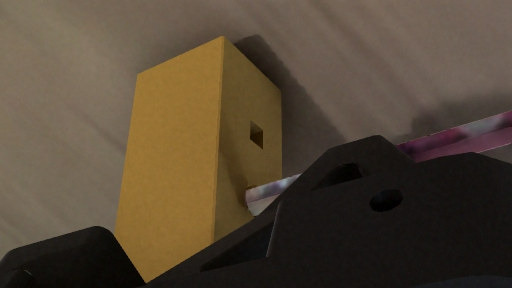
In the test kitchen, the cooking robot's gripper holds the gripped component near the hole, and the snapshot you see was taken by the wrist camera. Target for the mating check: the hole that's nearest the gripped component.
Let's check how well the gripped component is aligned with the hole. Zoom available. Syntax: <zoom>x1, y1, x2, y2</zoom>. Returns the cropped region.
<zoom>210, 150, 310, 250</zoom>
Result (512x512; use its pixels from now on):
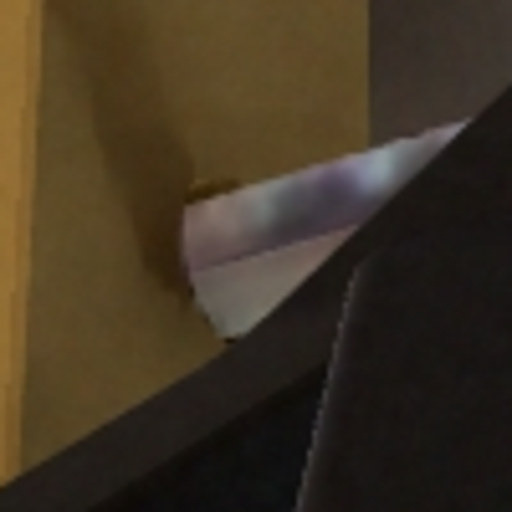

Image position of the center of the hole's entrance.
(234, 263)

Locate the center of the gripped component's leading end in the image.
(205, 271)

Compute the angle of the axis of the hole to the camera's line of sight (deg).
60

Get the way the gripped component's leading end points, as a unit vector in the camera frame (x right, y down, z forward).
[-0.90, 0.29, 0.32]

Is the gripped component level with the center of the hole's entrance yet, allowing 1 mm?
yes

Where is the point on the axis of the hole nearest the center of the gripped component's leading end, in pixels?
(250, 258)

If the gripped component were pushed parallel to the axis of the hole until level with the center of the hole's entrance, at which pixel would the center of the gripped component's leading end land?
(188, 276)

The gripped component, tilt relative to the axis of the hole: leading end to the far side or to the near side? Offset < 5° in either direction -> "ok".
near side

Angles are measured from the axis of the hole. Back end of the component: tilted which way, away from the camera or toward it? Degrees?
Away from the camera, 9°

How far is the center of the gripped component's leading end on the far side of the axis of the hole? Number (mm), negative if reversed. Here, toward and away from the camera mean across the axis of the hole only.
-5

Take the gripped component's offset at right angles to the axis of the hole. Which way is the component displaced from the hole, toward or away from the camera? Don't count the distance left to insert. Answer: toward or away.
toward

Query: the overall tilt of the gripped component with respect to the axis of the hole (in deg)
9

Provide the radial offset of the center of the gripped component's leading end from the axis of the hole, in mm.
5
